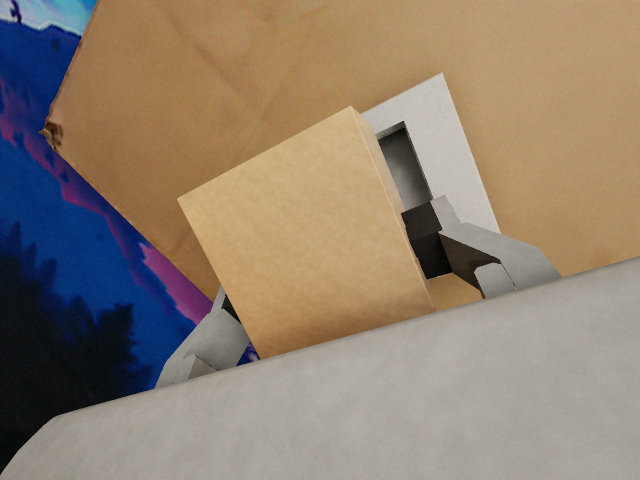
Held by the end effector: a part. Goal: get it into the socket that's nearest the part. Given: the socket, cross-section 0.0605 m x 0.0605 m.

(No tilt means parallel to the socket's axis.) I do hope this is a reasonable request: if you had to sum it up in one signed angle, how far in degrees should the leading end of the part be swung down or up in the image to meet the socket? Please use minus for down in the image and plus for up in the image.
-3°

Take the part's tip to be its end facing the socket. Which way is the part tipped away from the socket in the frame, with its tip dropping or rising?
rising

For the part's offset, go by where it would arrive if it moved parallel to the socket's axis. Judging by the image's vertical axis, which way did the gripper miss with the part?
Down

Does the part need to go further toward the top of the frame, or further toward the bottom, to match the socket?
Further toward the top

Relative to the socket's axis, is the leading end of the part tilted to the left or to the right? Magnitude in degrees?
Left, 2 deg

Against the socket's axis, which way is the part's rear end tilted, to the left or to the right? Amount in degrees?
Right, 2 deg

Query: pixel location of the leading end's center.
[336, 214]

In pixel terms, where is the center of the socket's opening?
[367, 205]

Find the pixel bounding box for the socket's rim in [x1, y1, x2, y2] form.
[292, 120, 449, 278]

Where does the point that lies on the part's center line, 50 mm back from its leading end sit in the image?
[307, 243]

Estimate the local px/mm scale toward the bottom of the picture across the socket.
2.0

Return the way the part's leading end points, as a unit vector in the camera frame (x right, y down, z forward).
[0.24, -0.26, 0.93]

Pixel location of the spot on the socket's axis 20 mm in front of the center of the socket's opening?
[361, 209]

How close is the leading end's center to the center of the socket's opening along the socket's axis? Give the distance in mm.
Hard to tell when looking along the axis: probably 0 to 17 mm. A side view would settle it.

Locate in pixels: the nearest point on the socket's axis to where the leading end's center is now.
[363, 208]

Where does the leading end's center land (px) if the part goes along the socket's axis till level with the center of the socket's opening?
[342, 210]
